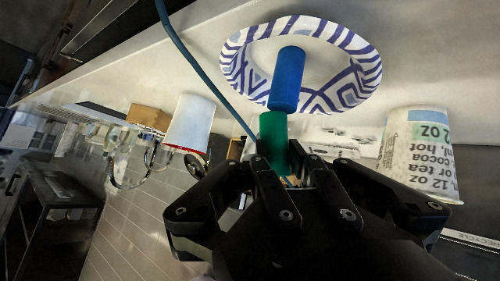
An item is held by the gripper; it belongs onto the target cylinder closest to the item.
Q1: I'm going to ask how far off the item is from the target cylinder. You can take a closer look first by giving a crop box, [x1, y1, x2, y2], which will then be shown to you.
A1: [220, 80, 350, 210]
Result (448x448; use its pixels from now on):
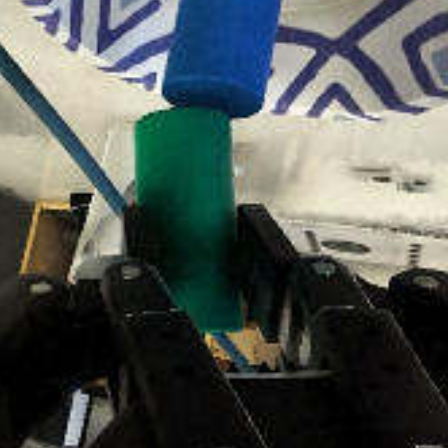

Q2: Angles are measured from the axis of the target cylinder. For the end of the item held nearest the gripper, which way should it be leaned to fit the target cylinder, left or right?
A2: left

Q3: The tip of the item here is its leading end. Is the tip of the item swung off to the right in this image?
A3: No.

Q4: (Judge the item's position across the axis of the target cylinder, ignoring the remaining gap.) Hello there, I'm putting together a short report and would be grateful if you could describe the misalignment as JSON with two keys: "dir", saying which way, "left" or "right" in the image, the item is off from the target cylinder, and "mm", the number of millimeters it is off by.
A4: {"dir": "left", "mm": 7.0}

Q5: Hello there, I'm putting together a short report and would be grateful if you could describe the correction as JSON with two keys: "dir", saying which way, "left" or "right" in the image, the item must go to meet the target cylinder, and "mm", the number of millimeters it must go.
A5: {"dir": "right", "mm": 7.0}

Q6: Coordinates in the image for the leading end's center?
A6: [181, 123]

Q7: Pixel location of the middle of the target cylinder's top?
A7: [210, 101]

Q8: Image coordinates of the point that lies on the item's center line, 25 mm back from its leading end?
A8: [185, 206]

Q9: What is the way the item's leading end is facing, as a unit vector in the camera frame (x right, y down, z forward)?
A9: [-0.02, -0.98, 0.21]

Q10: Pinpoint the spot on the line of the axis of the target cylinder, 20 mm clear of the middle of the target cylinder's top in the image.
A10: [197, 167]

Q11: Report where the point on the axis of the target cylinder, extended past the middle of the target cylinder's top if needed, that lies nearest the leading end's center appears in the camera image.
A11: [206, 120]

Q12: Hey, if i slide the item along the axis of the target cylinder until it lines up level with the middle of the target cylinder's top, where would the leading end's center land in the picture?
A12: [185, 104]
